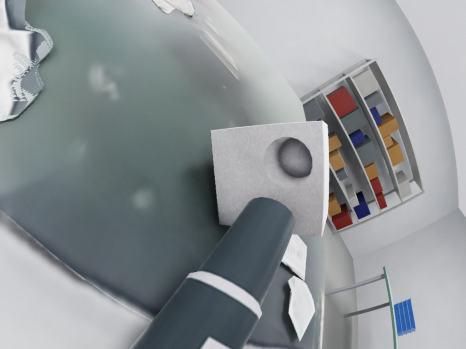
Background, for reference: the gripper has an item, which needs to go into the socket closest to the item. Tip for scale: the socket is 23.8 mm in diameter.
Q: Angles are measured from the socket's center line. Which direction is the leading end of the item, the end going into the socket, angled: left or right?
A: right
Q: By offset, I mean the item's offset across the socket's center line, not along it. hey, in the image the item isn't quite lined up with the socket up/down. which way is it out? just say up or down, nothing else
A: down
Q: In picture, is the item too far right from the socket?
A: Yes
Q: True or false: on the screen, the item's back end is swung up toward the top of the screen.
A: False
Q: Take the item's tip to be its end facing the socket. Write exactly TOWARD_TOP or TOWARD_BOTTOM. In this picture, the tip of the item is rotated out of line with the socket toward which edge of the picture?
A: TOWARD_TOP
